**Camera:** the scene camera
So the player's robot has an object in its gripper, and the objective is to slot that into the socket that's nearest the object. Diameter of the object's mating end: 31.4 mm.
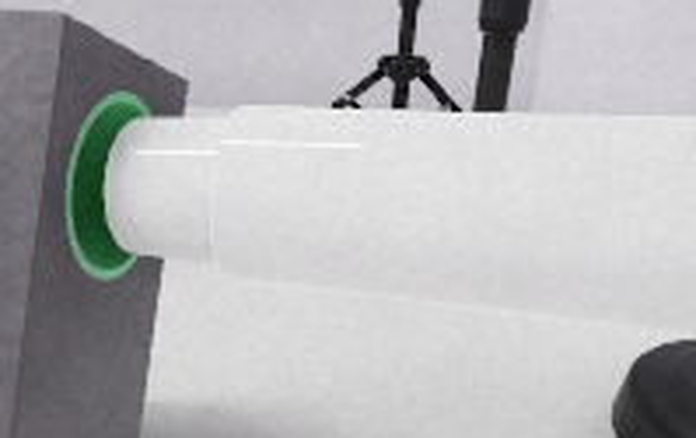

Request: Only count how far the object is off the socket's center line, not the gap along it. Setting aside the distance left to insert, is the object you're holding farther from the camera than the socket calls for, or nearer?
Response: Nearer
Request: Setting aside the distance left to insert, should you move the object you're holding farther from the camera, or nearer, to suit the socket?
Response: Farther
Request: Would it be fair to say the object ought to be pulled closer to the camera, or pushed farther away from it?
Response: pushed
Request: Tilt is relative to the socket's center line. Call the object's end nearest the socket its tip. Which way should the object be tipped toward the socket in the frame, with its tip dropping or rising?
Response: rising
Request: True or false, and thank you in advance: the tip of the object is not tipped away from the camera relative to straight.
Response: True
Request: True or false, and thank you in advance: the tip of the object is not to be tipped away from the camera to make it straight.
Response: False
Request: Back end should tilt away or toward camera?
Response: toward
